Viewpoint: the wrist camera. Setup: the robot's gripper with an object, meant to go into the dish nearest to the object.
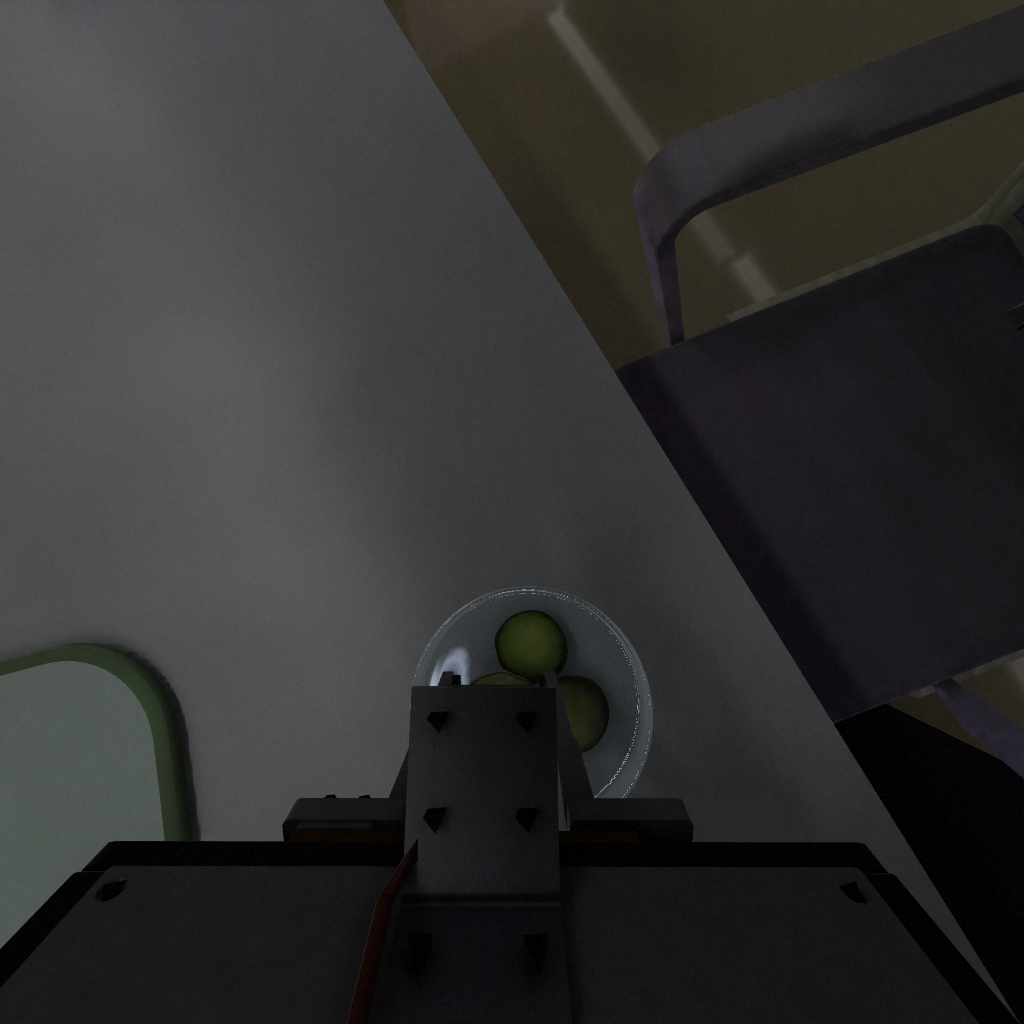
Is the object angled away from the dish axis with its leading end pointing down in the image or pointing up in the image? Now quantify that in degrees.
0°

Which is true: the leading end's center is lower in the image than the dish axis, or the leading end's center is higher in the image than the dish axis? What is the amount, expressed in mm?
higher, 1.1 mm

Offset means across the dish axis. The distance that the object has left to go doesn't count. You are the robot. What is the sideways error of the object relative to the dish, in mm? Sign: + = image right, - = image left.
-11.7 mm

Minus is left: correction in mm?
11.7 mm

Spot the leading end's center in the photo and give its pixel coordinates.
(498, 708)

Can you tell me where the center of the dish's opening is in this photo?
(528, 710)

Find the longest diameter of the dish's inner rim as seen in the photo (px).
249 px

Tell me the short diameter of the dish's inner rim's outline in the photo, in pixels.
235 px

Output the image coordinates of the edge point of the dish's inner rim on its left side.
(412, 708)

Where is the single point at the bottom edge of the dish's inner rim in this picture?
(529, 839)

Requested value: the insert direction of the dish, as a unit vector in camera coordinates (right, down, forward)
[0.07, 0.15, 0.99]

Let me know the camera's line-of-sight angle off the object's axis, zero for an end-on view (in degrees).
13°

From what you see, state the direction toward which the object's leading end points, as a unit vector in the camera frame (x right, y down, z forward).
[0.00, 0.16, 0.99]

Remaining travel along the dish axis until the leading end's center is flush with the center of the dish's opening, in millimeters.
Can't tell exactly when looking along the axis: roughly 0 to 20 mm. A side view would help.

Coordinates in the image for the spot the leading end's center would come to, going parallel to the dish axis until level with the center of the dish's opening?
(499, 707)
